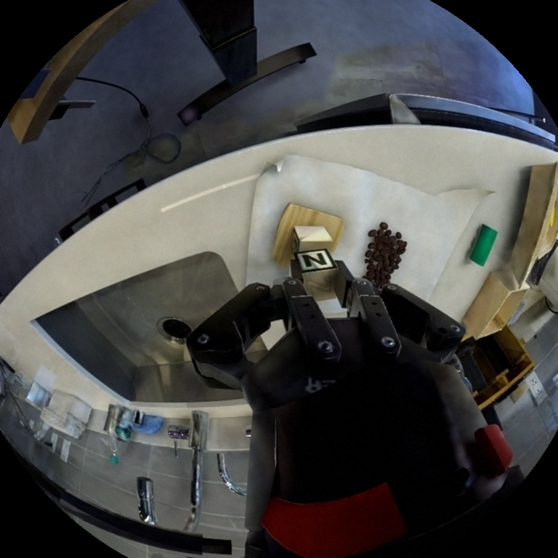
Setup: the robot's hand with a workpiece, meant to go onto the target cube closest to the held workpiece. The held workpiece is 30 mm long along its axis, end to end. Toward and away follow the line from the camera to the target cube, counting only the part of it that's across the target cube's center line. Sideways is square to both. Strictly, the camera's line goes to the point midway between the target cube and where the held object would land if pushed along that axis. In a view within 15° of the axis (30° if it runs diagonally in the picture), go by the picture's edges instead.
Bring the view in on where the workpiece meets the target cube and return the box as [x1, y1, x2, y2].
[250, 220, 350, 320]
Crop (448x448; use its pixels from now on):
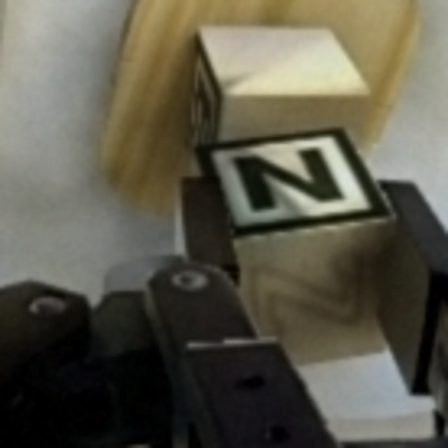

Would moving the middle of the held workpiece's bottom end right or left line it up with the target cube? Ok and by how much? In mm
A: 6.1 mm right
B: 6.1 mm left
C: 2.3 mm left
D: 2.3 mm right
A

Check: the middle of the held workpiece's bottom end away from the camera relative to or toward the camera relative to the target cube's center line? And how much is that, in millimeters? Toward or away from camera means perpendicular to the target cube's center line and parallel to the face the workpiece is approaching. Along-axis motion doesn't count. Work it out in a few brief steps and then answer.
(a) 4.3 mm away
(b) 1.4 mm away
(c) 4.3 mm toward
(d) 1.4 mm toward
Leading end at [270, 200], target cube at [288, 161]
Gap along the axis ≈ 4.0 mm
Pushed straight on, it lands at [265, 189]
Its miss has a component of 18.3 px away from the camera
Scale that way ≈ 4.29 px/mm
Offset = 18.3 / 4.29 = 4.3 mm
=> a

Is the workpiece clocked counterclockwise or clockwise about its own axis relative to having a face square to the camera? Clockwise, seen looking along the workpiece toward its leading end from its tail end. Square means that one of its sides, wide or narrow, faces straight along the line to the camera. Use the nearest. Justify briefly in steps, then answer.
Across its leading end, its midline runs from [194, 211] to [344, 190]
Square to the camera, that would run from [198, 227] to [342, 174]
So it's rolled about 15° clockwise
=> Clockwise

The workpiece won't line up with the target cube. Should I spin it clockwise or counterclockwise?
Spin it 8° clockwise.

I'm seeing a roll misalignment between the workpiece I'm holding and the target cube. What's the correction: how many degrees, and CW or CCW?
8° CW

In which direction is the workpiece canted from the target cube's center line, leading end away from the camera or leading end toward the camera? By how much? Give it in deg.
0 degrees

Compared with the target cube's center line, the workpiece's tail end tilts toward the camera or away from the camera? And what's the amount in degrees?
0 degrees
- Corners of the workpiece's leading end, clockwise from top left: [188, 144], [345, 124], [342, 251], [198, 272]
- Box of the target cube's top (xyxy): [206, 91, 373, 226]
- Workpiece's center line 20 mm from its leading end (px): [292, 264]
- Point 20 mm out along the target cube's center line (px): [313, 220]
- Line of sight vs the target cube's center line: 34 degrees
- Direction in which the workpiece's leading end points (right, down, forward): [-0.09, -0.61, 0.79]
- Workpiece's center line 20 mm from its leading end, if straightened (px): [292, 263]
